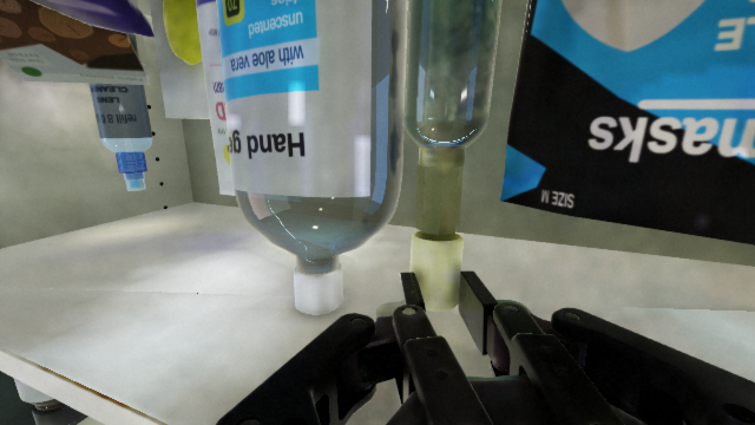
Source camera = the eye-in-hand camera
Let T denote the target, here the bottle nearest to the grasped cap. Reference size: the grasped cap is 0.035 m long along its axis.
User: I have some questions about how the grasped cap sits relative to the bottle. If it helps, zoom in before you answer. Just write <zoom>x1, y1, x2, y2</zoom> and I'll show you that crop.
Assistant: <zoom>380, 210, 510, 340</zoom>
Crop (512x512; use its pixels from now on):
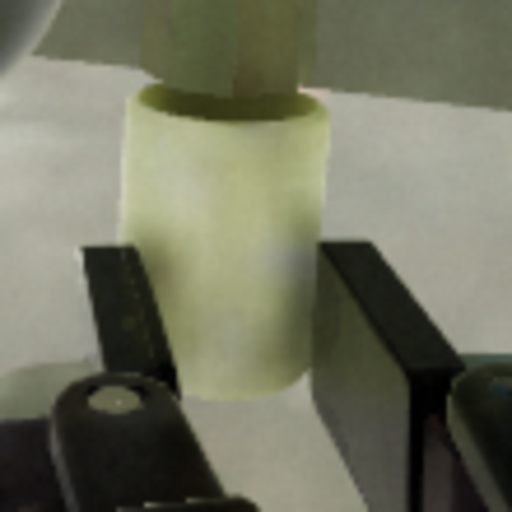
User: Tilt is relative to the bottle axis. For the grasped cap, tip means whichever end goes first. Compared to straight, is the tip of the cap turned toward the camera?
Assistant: No
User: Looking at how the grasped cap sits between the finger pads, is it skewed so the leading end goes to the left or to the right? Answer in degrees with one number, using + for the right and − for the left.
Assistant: 2
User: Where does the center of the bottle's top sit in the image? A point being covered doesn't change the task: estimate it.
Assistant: (226,71)
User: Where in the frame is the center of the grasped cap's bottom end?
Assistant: (227,98)
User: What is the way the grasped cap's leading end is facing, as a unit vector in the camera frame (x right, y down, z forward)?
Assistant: [0.01, -0.98, -0.18]
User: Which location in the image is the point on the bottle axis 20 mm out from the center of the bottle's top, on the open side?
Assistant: (219,222)
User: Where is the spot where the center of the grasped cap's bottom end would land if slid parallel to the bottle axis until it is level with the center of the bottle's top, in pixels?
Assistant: (228,72)
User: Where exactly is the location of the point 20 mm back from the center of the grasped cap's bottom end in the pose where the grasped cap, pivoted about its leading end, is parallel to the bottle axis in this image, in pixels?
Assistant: (220,248)
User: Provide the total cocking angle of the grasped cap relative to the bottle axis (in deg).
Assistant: 4
